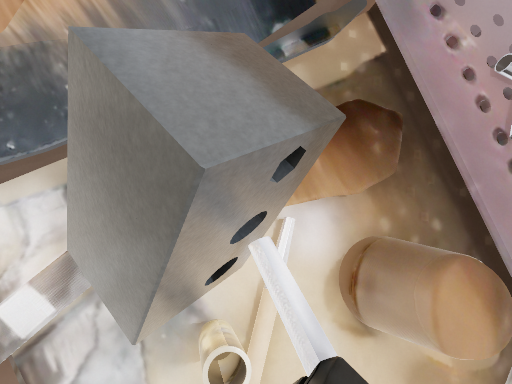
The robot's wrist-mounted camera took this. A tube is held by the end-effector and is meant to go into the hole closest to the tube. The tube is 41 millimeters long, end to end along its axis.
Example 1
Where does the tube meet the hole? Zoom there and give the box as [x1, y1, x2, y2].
[180, 154, 410, 384]
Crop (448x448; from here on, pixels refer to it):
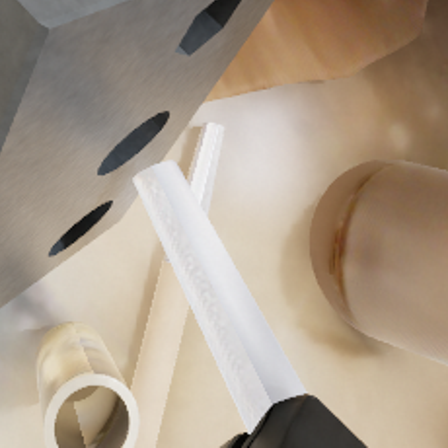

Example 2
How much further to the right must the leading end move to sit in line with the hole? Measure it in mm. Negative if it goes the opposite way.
0.5

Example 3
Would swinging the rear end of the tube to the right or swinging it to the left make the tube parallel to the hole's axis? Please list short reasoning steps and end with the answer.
Leading end at (154, 169)
20 mm back along its center line: (231, 320)
If it were straight, that would be at (268, 292)
The difference has a component of 45.1 px to the left
At about 8.7 px/mm, that's 45.1 / 8.7 = 5.2 mm
Its rear end leans asin(5.2 / 20) = 15° that way, so its leading end points to the right
Answer: right

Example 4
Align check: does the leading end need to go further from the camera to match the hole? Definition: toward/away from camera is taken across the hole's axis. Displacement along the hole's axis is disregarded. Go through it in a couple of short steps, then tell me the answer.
Leading end at (154, 169), hole at (134, 143)
Gap along the axis ≈ 3.8 mm
Pushed straight in, it lands at (134, 148)
Its miss has a component of 3.7 px further from the camera
Scale that way ≈ 1.8 px/mm
Offset = 3.7 / 1.8 = 2.1 mm
Answer: no

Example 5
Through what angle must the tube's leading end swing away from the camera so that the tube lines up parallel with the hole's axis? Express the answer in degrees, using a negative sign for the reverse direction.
-8

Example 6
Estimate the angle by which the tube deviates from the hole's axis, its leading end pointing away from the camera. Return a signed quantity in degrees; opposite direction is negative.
8
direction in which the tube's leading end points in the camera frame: [-0.43, -0.79, 0.44]
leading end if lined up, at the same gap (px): (154, 164)
